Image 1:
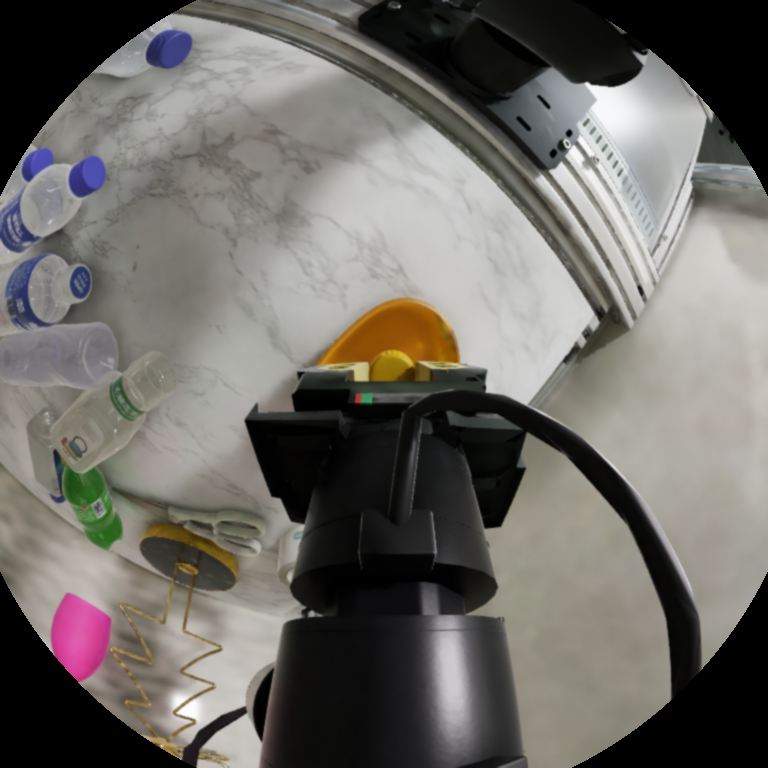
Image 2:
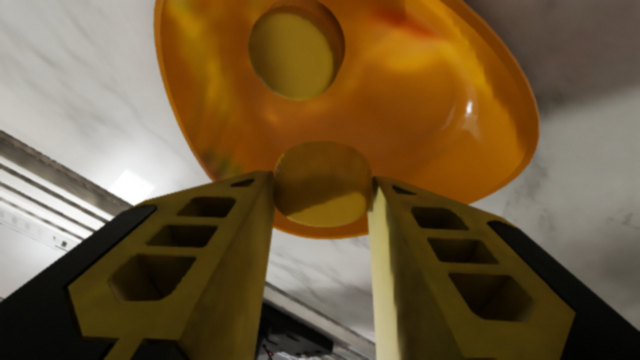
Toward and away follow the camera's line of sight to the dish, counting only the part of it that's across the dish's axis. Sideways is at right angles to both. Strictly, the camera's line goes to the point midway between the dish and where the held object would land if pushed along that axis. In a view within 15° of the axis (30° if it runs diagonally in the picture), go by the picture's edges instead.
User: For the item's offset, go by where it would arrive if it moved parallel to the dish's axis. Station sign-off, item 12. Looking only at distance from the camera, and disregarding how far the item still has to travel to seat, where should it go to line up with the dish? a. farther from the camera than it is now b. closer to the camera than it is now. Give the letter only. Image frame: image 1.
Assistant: a

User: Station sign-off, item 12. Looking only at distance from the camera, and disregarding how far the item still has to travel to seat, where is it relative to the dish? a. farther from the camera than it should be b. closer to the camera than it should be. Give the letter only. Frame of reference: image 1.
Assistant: b

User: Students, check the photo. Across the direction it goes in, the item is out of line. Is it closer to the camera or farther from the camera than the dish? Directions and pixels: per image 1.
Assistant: Closer

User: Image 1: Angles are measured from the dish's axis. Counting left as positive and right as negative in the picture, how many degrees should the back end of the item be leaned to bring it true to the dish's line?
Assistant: -7°

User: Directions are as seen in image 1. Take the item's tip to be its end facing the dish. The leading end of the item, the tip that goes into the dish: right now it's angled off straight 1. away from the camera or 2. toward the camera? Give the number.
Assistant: 1

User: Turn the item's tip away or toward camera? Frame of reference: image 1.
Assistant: toward

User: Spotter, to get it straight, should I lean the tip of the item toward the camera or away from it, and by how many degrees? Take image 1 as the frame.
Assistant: Toward the camera, 12°
